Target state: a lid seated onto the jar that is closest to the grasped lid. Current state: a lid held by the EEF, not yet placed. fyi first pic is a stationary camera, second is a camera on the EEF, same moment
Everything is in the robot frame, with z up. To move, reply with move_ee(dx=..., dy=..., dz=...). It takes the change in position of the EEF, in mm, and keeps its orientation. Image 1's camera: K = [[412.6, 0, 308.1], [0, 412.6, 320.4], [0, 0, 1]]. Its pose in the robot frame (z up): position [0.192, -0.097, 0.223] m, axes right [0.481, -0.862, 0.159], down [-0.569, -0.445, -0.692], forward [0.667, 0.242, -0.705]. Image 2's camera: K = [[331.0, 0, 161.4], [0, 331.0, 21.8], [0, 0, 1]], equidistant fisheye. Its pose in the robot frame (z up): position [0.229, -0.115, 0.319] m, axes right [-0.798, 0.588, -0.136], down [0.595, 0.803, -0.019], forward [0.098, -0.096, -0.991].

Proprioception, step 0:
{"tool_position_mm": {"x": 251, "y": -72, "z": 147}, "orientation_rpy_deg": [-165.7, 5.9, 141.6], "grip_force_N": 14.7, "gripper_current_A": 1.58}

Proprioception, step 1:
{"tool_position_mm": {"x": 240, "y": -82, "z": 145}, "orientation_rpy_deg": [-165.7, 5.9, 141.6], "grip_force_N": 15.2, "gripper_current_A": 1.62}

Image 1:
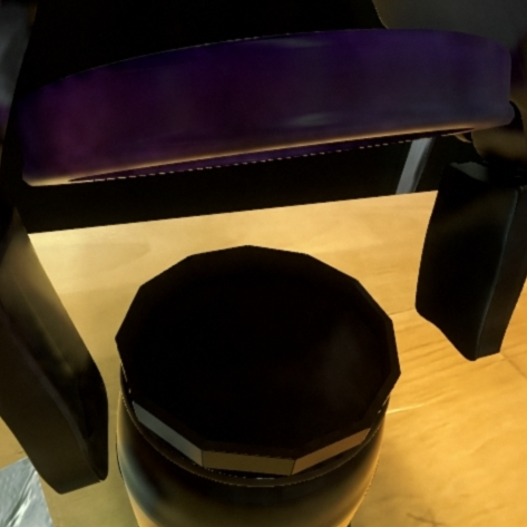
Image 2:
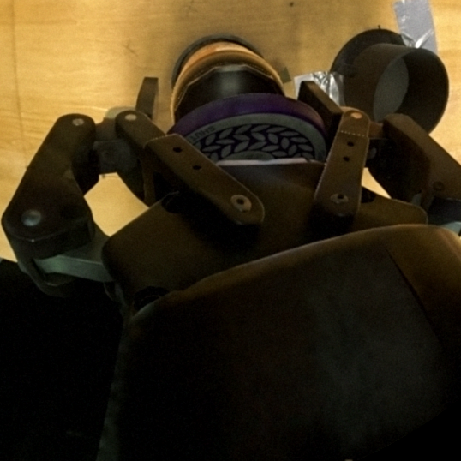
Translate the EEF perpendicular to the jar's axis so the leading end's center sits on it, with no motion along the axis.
move_ee(dx=0, dy=-2, dz=0)
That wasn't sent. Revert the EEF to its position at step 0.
move_ee(dx=11, dy=10, dz=2)
